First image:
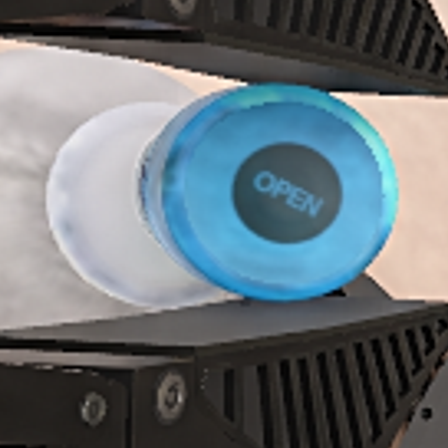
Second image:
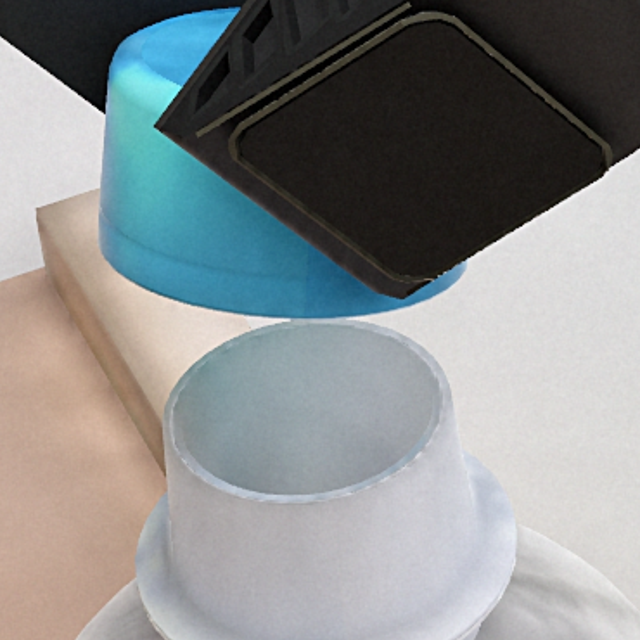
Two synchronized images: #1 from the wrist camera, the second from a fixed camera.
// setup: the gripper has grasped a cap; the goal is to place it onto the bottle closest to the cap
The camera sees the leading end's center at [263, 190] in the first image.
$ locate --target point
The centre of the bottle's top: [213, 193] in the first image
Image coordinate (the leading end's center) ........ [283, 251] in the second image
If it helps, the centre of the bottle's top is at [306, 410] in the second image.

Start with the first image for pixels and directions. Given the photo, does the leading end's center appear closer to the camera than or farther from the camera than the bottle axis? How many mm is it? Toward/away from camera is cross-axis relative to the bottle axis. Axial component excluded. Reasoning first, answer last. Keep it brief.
The first image: leading end at [263, 190], bottle at [213, 193]
The second image: leading end at [283, 251], bottle at [306, 410]
Let g be the gap along the axis, d the offset away from the first image's camera, and s the offset downward in the first image
s ≈ 1.4 mm
In the first image it looks 6.3 mm out along the axis: 0.47 g + 0.88 d - 0.01 s = 6.3
In the second image it looks 13.3 mm out along the axis: 0.76 g - 0.46 d + 0.45 s = 13.3
Solving: g = 15.9 mm, d = -1.3 mm
So: Closer, 1.3 mm
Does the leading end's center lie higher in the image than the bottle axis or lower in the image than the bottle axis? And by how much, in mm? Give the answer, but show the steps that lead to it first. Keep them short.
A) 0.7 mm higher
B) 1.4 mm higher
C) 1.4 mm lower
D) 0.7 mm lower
Leading end at [263, 190], bottle at [213, 193]
Gap along the axis ≈ 15.9 mm
Pushed straight on, it lands at [208, 203]
Its miss has a component of 9.2 px down in the image
Scale that way ≈ 6.59 px/mm
Offset = 9.2 / 6.59 = 1.4 mm
So: C
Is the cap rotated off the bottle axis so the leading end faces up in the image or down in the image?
Up
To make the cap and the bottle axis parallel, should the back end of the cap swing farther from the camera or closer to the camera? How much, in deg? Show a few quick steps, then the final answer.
Leading end at [263, 190]
10 mm back along its center line: [277, 192]
If it were straight, that would be at [299, 181]
The difference has a component of 22.3 px closer to the camera
At about 6.64 px/mm, that's 22.3 / 6.64 = 3.4 mm
Its back end leans asin(3.4 / 10) = 20° that way, so its leading end points farther from the camera
So: Farther, 20 degrees
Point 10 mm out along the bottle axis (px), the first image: [247, 184]
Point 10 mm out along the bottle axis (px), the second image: [294, 320]
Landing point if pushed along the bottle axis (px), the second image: [303, 396]
